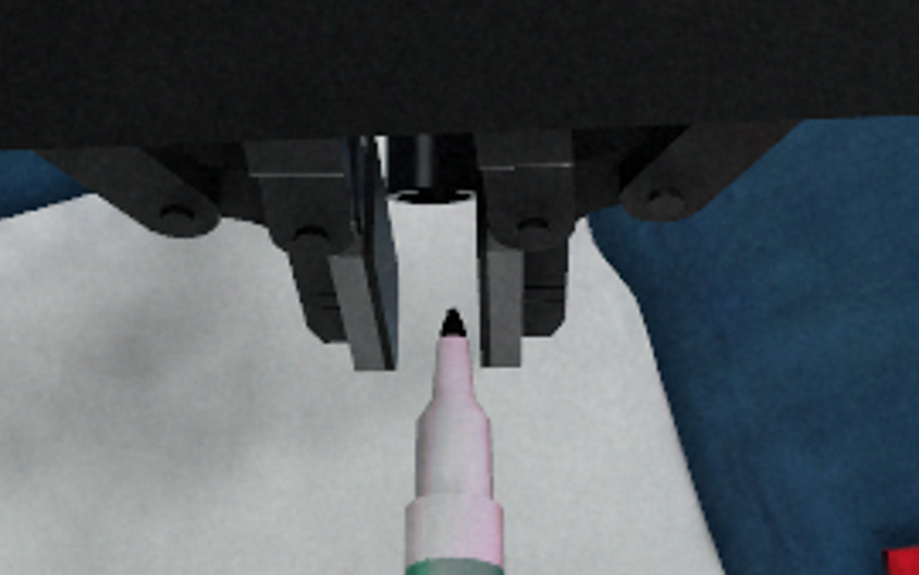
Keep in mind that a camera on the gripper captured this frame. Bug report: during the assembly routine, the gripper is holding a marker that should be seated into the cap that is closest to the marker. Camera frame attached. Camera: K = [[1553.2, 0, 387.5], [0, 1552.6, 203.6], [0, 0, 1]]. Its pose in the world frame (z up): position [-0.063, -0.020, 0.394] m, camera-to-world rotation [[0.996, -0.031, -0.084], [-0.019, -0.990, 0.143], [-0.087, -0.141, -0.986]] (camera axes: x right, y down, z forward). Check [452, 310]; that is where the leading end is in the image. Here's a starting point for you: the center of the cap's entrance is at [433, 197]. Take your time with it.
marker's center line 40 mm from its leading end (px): [454, 548]
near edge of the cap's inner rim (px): [433, 191]
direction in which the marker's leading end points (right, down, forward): [0.02, -0.84, 0.54]
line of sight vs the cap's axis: 80.4°
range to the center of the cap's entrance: 25.6 cm
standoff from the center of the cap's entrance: 19 mm
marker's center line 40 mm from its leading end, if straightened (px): [459, 564]
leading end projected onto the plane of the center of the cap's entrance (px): [450, 194]
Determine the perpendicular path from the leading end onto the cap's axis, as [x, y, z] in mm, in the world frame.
[-2.8, -0.1, -2.6]
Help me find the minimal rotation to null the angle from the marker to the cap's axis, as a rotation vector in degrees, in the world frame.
[23, 0, 0]
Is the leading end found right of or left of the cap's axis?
right
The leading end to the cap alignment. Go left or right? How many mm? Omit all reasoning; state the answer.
left, 3 mm
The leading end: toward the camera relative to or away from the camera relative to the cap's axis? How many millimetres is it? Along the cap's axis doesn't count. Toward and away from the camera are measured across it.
Hard to tell from this view: somewhere between 7 mm toward and 8 mm away. A closer look or another angle would help.
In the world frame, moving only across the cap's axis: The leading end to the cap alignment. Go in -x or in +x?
-x
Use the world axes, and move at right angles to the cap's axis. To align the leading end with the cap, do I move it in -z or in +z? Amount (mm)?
Unclear from this view: probably between 9 mm -z and 5 mm +z. I'd look again from closer, or from another side.
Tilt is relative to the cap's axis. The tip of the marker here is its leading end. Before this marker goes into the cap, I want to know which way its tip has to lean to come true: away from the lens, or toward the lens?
Toward the lens
